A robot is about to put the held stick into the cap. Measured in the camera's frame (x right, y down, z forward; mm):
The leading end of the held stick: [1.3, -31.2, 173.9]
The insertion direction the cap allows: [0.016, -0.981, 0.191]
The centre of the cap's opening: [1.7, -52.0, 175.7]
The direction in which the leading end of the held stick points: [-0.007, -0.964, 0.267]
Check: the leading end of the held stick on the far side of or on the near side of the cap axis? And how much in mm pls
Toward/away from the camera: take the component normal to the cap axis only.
Far side, 2.2 mm
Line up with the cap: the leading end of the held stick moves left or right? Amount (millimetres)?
Right, 0.1 mm
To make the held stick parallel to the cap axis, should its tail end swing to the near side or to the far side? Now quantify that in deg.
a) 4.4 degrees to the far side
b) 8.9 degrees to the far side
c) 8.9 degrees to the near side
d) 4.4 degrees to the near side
a
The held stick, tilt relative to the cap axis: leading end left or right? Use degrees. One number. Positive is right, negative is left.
-1.3
